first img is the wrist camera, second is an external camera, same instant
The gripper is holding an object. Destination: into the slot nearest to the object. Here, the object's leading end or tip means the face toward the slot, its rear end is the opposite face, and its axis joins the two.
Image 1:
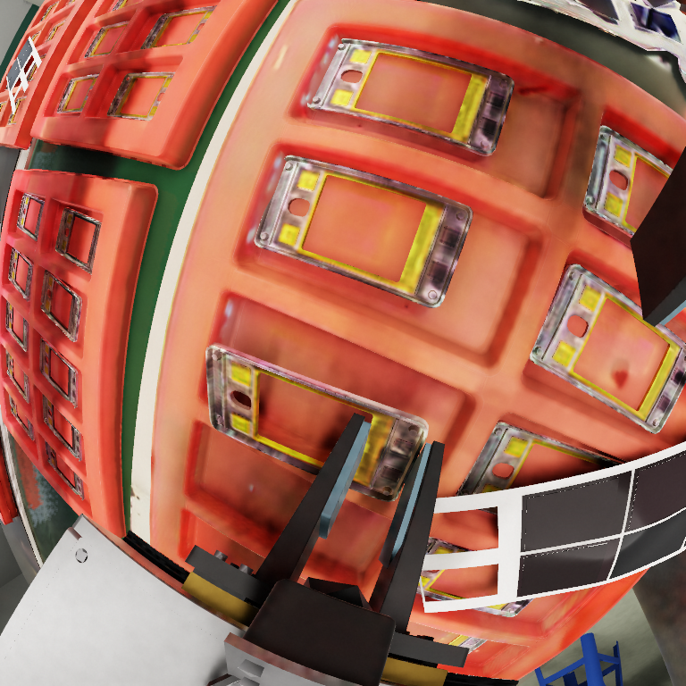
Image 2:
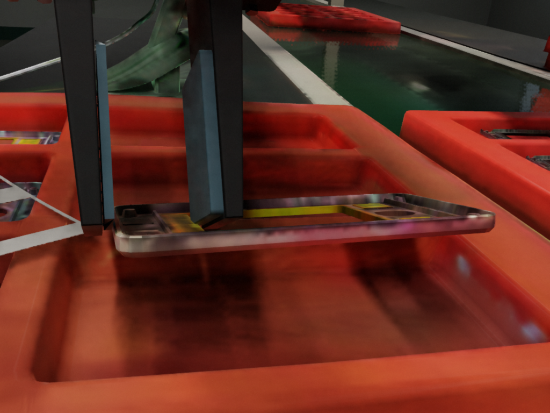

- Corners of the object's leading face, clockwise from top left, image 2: (109, 222), (403, 206), (503, 232), (117, 260)
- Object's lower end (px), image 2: (295, 226)
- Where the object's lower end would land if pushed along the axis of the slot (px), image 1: (316, 411)
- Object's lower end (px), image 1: (304, 423)
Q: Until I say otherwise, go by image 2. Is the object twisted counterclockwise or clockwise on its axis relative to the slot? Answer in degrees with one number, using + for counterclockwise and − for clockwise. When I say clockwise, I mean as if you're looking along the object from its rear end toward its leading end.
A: +5
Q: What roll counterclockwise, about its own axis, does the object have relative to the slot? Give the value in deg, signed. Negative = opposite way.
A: +5
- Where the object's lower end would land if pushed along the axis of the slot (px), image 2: (291, 275)
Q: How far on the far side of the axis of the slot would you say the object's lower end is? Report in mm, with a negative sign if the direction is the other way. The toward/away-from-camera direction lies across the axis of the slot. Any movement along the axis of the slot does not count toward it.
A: +4.7
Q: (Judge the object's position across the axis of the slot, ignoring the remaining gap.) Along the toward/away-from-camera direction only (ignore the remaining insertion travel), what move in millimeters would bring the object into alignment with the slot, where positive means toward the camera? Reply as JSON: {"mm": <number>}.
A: {"mm": 4.7}
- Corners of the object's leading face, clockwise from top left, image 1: (211, 337), (433, 418), (395, 497), (215, 421)
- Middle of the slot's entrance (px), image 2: (292, 284)
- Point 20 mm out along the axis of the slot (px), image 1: (305, 419)
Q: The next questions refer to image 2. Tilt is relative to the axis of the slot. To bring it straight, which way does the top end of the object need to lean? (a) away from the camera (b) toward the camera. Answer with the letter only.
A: b
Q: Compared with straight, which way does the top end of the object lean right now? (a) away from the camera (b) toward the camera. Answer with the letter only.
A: a
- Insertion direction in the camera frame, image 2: [-0.07, 0.91, 0.40]
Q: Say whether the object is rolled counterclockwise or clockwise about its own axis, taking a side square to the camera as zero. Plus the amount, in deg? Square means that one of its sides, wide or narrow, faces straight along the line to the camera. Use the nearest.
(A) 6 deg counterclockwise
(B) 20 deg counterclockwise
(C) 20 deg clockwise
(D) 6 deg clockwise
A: B
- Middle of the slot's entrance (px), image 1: (321, 403)
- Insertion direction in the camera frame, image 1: [0.26, -0.16, 0.95]
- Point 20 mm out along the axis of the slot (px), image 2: (298, 218)
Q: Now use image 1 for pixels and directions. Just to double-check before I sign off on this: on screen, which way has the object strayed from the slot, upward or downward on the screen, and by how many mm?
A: Downward, 4.0 mm
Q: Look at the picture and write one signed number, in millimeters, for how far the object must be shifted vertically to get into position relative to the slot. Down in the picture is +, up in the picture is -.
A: -4.0 mm
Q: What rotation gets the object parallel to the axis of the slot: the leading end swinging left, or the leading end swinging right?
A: Left
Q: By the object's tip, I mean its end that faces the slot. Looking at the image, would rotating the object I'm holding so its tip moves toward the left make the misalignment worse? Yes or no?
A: No
